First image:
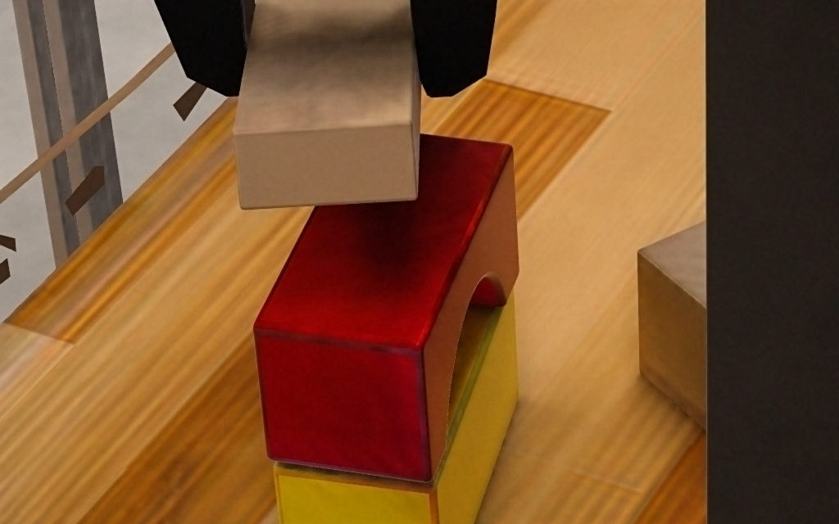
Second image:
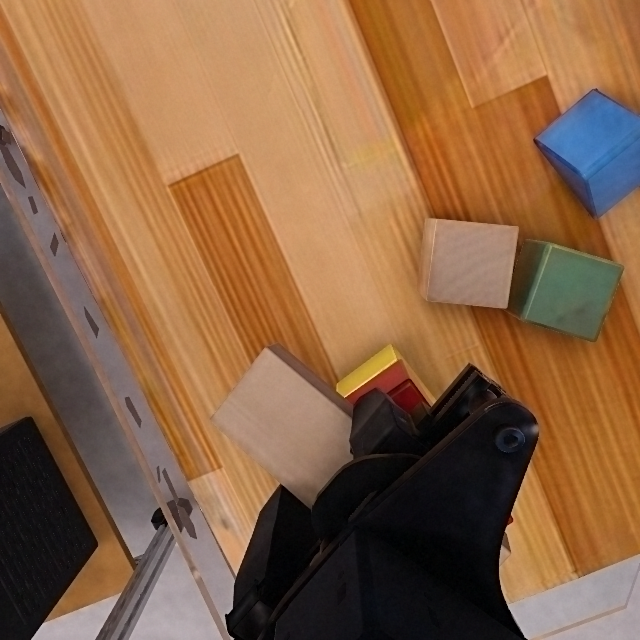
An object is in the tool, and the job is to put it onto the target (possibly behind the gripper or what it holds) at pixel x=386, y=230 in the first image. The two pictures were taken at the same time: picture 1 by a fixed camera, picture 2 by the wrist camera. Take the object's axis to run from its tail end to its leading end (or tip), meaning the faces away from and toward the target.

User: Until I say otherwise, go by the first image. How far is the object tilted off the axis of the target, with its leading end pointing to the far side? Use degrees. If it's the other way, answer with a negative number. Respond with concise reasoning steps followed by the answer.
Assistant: If it were straight, the object would be seen about 56° from end-on
It's seen about 68° from end-on
Its tail end leans 68 - 56 = 12° to the far side, so its leading end points to the near side
Final answer: -12

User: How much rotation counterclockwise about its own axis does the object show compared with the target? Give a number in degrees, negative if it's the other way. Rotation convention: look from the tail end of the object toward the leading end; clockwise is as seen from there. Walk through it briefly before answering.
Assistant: Across its leading end, its midline runs from [256, 108] to [421, 99]
Matched to the target, that would run from [261, 100] to [418, 107]
So it's rolled about 16° counterclockwise
Final answer: 16

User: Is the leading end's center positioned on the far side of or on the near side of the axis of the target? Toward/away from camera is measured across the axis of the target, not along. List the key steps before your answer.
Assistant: The first image: leading end at [339, 103], target at [386, 230]
The second image: leading end at [359, 469], target at [426, 477]
Let g be the gap along the axis, d the offset away from the first image's camera, and s the offset to the right in the first image
s ≈ -6.4 mm
In the first image it looks 22.7 mm out along the axis: 0.81 g + 0.59 d = 22.7
In the second image it looks -7.9 mm out along the axis: 0.42 g - 0.72 d - 0.55 s = -7.9
Solving: g = 11.6 mm, d = 22.6 mm
Final answer: far side
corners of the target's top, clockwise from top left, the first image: [355, 122], [515, 140], [421, 349], [248, 325]
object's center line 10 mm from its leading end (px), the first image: [334, 50]
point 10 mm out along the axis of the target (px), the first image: [382, 182]
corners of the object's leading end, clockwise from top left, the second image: [277, 341], [507, 533], [444, 602], [223, 410]
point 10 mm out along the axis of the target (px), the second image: [431, 490]
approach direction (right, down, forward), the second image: [0.03, -0.17, 0.98]
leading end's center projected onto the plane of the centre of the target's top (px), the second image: [358, 455]
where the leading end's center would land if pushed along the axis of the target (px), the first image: [343, 158]
